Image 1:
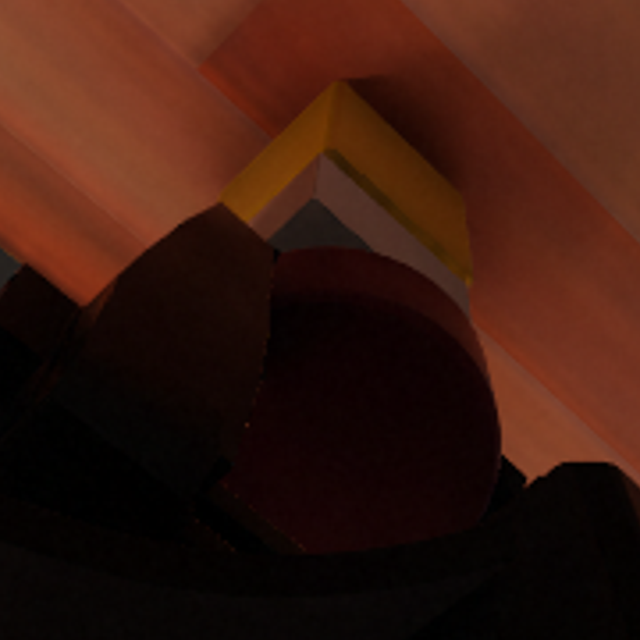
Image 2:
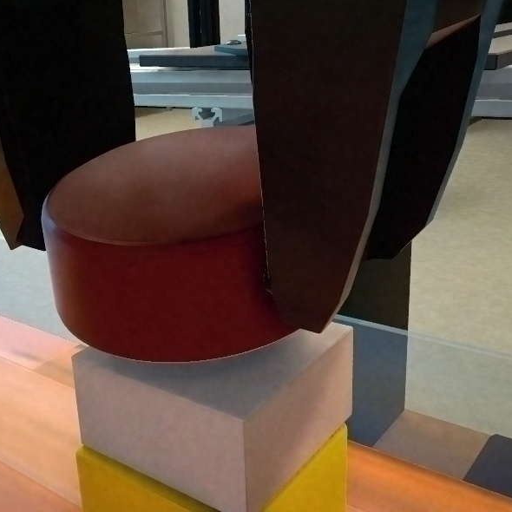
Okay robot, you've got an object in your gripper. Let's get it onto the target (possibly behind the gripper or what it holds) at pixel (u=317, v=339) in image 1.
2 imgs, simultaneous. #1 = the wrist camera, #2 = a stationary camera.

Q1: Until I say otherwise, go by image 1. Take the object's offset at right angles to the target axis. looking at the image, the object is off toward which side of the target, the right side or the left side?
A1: the right side
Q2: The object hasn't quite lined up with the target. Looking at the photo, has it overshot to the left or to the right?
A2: It has overshot to the right.
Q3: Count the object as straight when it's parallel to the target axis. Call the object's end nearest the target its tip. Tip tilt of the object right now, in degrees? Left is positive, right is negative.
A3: +5°
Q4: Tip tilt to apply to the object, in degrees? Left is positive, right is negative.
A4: -5°
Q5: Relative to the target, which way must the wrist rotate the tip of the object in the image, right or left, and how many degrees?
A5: Right, 5 degrees
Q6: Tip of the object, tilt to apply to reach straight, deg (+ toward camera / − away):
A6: 9°
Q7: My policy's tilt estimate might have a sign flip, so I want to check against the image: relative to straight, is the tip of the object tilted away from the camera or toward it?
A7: The tip is tilted away from the camera.
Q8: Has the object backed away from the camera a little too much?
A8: Yes
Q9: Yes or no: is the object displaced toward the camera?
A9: No
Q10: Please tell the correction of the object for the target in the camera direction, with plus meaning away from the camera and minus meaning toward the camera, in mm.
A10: -3.2 mm
